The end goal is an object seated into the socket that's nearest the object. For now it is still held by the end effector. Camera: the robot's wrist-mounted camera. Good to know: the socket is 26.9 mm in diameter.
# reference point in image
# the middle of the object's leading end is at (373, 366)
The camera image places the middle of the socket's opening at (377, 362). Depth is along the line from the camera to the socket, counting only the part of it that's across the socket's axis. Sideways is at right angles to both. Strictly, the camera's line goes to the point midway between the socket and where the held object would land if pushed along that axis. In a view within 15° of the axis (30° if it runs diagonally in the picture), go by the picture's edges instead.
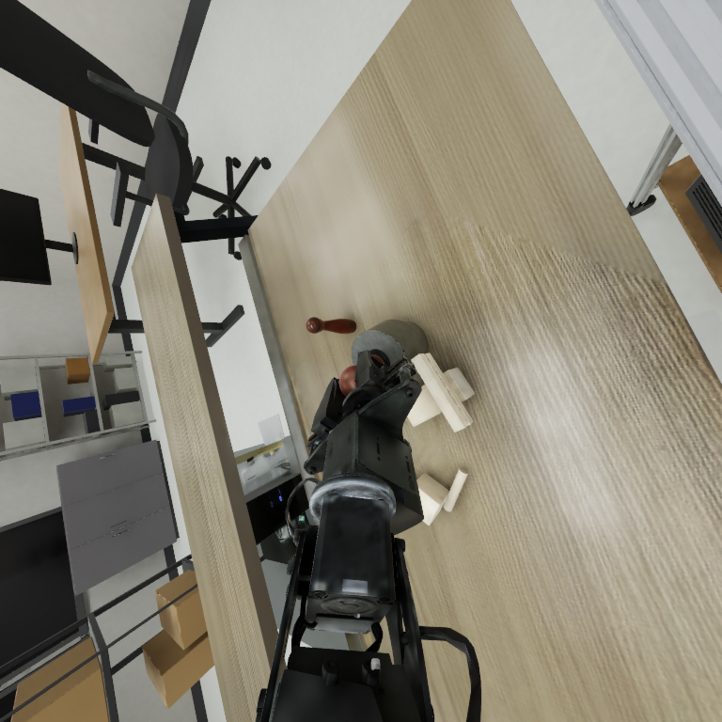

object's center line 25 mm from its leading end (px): (365, 374)
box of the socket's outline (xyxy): [366, 349, 390, 374]
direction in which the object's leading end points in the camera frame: [0.33, -0.25, 0.91]
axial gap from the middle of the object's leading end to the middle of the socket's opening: 6.9 mm
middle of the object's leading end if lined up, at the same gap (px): (374, 364)
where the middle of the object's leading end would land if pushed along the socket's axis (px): (377, 363)
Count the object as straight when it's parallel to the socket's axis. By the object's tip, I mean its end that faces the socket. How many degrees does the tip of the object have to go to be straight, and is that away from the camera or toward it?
18°, toward the camera
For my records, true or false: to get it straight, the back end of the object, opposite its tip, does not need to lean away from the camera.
False
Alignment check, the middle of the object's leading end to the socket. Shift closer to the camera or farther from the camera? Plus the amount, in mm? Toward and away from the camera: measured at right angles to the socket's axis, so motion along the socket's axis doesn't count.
1.3 mm closer
